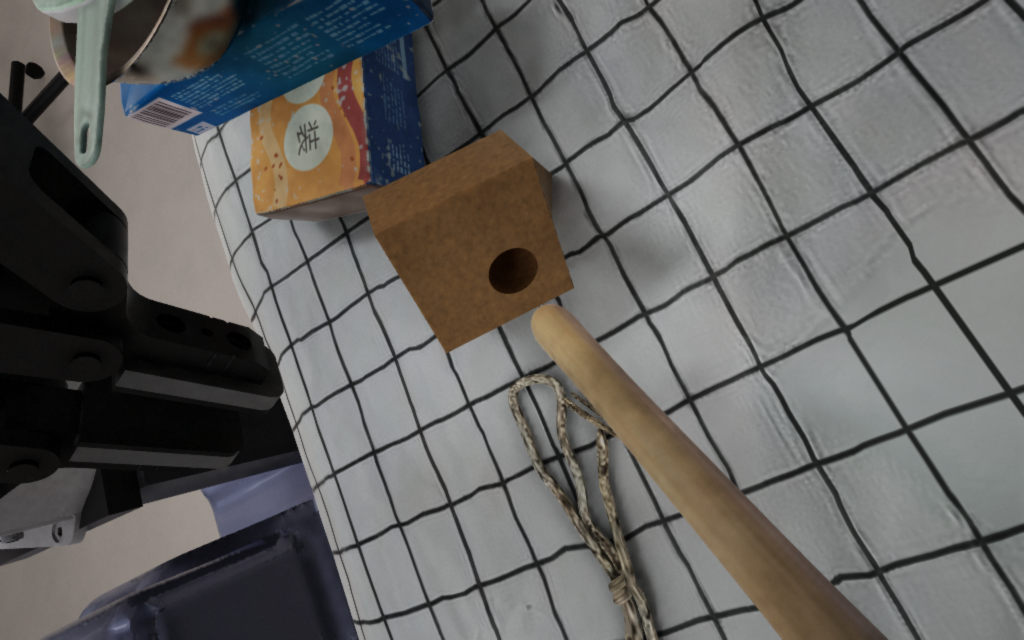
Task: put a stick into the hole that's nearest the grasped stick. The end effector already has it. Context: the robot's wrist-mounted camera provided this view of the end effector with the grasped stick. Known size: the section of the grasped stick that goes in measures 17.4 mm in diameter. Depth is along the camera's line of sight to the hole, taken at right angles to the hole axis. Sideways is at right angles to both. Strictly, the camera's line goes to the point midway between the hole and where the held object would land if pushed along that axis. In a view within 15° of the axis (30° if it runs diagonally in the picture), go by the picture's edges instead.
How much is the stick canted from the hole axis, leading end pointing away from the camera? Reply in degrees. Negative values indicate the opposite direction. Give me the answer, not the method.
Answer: 1

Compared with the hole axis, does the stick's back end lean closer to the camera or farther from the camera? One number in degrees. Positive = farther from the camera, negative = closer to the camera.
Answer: -1

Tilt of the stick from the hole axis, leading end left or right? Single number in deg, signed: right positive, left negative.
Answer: -5

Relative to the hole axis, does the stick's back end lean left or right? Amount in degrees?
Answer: 5° right

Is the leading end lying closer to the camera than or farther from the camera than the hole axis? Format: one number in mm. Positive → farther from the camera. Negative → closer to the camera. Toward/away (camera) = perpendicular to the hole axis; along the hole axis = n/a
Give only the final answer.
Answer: 5.8
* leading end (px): [545, 317]
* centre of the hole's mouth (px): [513, 271]
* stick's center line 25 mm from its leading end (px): [575, 351]
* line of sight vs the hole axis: 36°
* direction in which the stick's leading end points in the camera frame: [-0.39, -0.50, 0.77]
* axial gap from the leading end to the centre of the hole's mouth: 30.1 mm
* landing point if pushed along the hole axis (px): [519, 280]
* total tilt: 5°
